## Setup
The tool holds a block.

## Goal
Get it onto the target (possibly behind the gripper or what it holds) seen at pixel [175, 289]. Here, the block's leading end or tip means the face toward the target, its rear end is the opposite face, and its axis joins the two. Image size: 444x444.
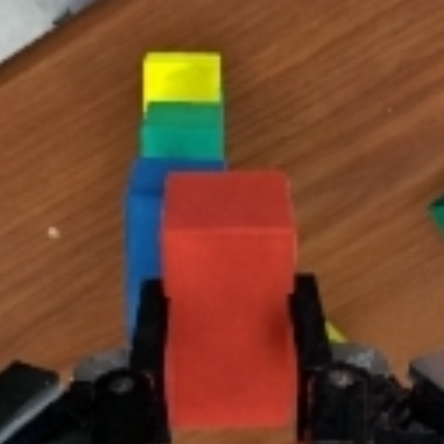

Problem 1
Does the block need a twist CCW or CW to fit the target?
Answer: It needs a 3° twist CW.
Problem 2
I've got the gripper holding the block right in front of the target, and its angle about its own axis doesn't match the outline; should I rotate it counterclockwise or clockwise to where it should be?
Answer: Rotate it 3° clockwise.
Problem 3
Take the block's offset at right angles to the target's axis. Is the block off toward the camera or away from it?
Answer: toward
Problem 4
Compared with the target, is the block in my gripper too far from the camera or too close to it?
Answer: It's too close to the camera.
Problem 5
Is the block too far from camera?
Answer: No
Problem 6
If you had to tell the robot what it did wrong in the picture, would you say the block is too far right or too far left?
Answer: I'd say it's too far right.
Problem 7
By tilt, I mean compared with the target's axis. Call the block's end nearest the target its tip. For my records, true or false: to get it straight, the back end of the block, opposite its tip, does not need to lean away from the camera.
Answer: True
